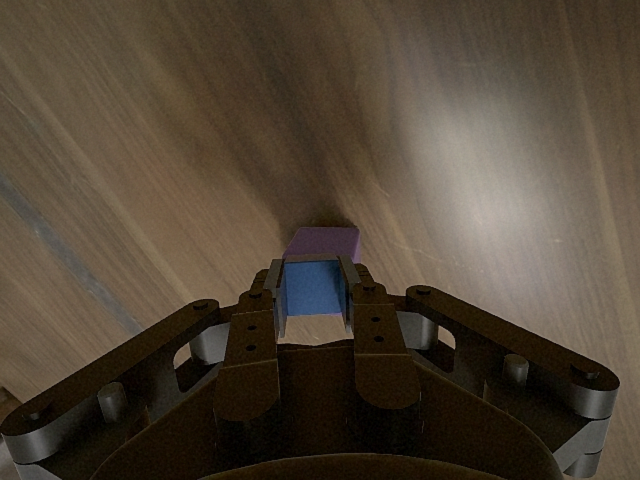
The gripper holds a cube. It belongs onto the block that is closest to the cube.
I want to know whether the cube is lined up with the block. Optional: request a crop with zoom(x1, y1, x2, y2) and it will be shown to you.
zoom(200, 180, 410, 390)
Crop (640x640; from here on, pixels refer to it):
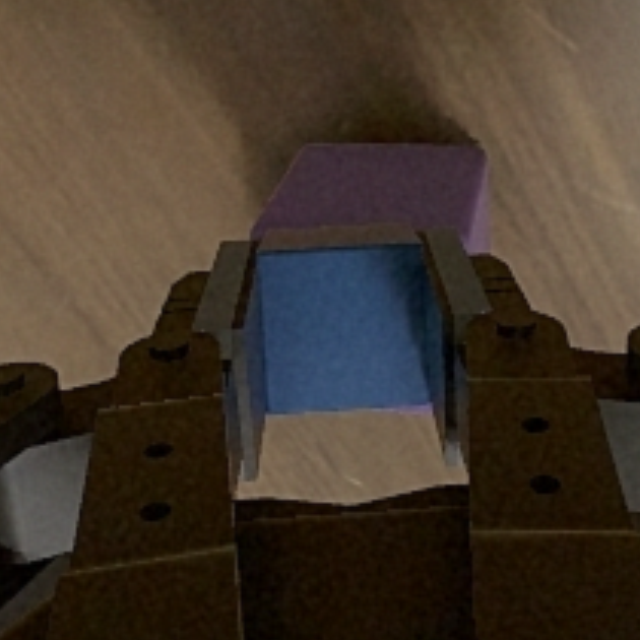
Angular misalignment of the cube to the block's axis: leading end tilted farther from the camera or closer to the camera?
Farther
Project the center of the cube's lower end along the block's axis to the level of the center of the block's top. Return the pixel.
[353, 267]
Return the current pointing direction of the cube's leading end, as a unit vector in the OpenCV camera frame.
[-0.04, -0.09, 1.00]
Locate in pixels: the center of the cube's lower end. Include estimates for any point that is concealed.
[341, 295]
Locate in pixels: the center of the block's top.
[361, 328]
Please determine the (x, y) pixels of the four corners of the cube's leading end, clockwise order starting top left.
[266, 229], [409, 221], [416, 361], [274, 370]
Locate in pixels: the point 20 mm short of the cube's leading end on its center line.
[343, 322]
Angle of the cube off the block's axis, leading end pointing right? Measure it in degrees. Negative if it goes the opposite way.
-6
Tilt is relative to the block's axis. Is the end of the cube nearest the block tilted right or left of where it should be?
left
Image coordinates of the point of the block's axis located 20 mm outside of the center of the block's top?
[338, 394]
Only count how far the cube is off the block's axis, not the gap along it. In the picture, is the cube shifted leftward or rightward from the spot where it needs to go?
It's shifted leftward.
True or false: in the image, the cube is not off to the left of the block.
False
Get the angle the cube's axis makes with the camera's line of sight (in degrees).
12°
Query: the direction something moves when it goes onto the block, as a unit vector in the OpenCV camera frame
[0.20, -0.44, 0.88]
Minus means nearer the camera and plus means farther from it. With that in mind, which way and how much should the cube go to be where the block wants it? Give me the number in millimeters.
+12.3 mm
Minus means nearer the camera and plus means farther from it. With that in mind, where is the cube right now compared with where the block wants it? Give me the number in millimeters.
-12.3 mm
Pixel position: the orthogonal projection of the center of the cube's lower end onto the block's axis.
[350, 359]
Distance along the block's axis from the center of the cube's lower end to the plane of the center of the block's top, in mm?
9.8 mm
